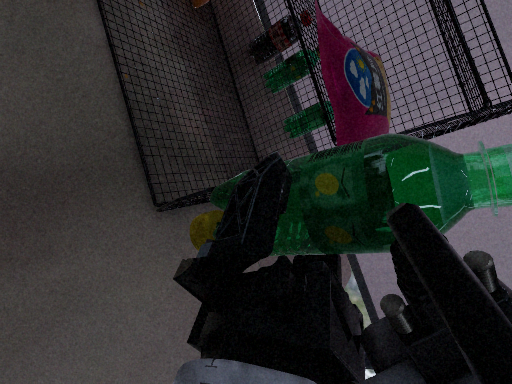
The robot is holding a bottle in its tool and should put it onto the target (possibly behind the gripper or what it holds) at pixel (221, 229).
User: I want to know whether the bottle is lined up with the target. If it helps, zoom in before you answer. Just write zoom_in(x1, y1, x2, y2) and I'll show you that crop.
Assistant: zoom_in(160, 130, 360, 330)
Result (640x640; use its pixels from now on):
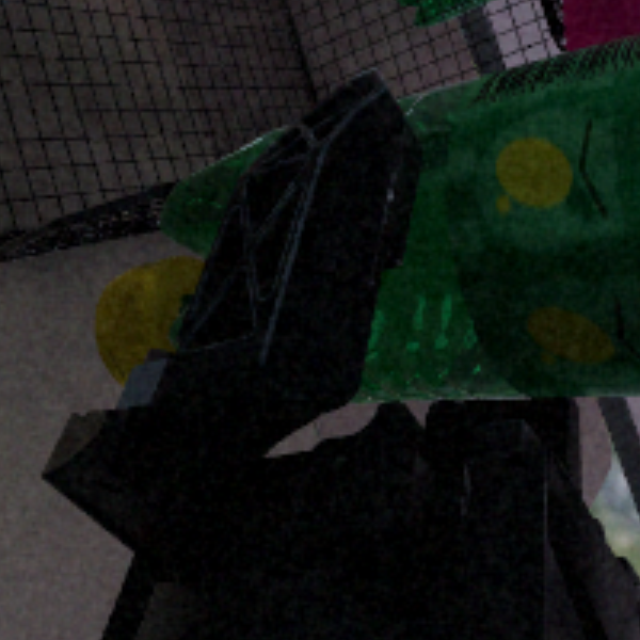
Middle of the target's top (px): (197, 317)
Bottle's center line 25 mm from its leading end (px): (324, 262)
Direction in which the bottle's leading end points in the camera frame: [-0.80, 0.16, 0.58]
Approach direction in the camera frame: [-0.78, 0.28, 0.55]
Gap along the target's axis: 6.7 mm
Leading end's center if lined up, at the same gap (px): (219, 311)
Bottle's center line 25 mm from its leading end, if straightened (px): (323, 247)
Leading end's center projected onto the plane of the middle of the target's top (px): (213, 282)

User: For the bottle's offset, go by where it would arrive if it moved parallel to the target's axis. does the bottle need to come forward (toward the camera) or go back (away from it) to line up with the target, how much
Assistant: forward, 8.2 mm

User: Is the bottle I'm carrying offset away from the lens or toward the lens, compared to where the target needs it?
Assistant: It's offset away from the lens.

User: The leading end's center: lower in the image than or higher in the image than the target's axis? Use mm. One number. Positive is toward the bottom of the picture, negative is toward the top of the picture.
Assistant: -6.6

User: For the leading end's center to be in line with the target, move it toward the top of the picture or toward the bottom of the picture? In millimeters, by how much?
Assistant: 6.6 mm down

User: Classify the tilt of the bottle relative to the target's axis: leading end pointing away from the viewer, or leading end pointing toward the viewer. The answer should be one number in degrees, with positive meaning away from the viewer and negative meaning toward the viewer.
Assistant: 2

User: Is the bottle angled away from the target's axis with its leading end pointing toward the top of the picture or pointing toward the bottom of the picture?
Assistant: Up

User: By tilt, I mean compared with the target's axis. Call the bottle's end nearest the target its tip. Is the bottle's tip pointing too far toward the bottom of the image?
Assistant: No
